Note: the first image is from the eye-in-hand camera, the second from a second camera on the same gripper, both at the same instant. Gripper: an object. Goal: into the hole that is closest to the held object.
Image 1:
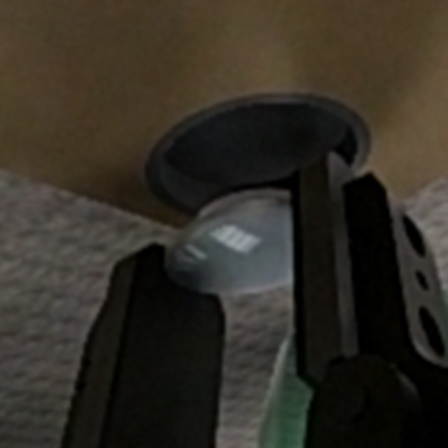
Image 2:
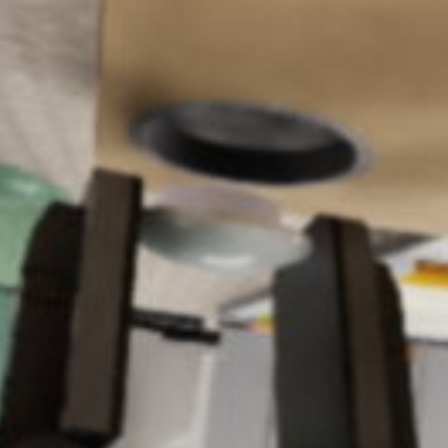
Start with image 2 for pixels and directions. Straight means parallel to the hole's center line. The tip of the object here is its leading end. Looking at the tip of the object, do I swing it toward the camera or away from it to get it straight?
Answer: Away
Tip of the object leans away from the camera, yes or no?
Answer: No
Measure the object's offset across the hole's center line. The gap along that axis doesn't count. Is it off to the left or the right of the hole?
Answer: left
